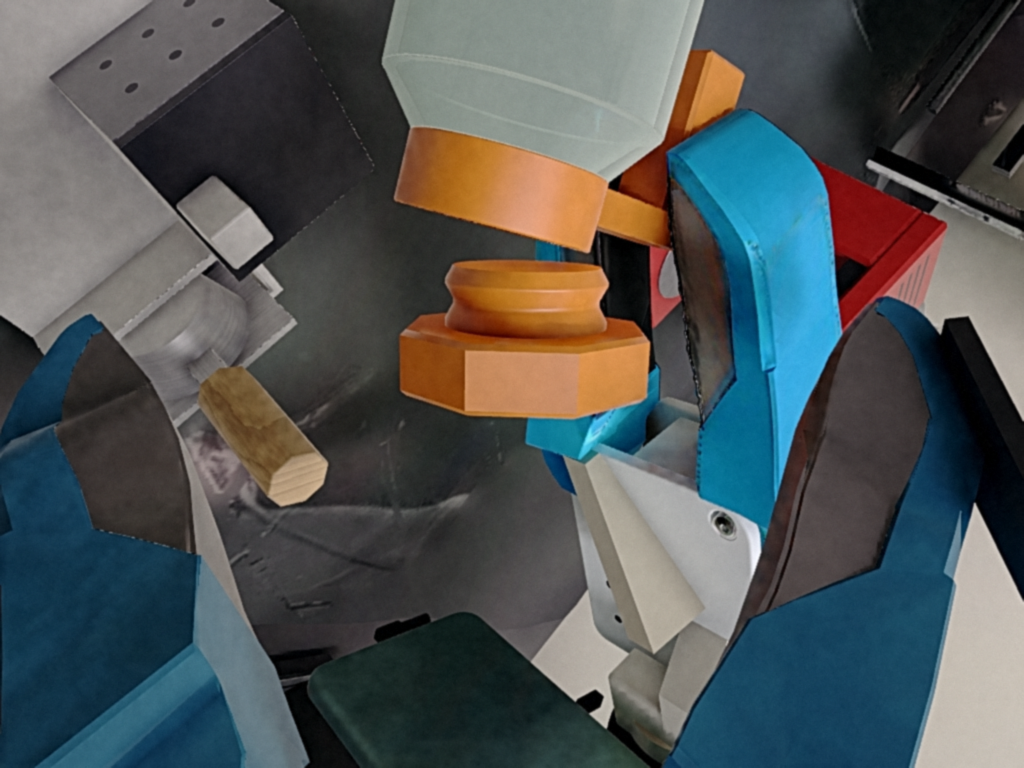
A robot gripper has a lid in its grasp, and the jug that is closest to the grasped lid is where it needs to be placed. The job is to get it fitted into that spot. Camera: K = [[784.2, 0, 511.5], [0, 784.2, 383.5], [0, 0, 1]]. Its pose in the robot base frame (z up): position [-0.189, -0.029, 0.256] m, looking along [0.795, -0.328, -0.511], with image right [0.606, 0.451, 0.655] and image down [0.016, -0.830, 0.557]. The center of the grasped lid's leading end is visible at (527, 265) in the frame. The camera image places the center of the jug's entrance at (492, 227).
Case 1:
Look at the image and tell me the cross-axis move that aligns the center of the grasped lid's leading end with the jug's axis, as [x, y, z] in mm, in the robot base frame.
[5.7, -4.1, -14.7]
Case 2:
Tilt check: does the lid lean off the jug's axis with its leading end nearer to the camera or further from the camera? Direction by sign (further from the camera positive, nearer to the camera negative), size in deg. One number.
-2
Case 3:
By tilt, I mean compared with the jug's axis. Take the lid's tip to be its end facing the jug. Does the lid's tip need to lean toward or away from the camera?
It needs to lean away from the camera.
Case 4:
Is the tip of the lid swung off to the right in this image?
No.
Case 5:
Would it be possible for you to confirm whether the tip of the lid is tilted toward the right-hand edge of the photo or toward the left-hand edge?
It is tilted toward the left-hand edge.
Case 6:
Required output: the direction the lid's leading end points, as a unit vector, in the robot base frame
[-0.18, 0.89, -0.41]
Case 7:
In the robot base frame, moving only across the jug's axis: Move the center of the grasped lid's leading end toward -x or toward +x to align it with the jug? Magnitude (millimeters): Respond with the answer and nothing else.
5.7 mm +x
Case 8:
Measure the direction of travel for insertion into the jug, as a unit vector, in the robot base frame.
[0.00, 0.96, -0.27]
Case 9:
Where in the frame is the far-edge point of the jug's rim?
(493, 227)
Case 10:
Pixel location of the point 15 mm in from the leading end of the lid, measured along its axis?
(524, 346)
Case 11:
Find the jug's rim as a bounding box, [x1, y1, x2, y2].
[414, 206, 567, 247]
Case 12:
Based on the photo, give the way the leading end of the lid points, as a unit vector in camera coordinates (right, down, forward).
[0.02, -0.97, -0.23]
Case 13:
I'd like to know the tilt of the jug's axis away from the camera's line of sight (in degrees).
90
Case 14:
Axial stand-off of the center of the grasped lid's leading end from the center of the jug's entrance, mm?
5.2 mm
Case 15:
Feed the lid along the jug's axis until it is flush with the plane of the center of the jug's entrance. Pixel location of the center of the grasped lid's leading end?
(534, 238)
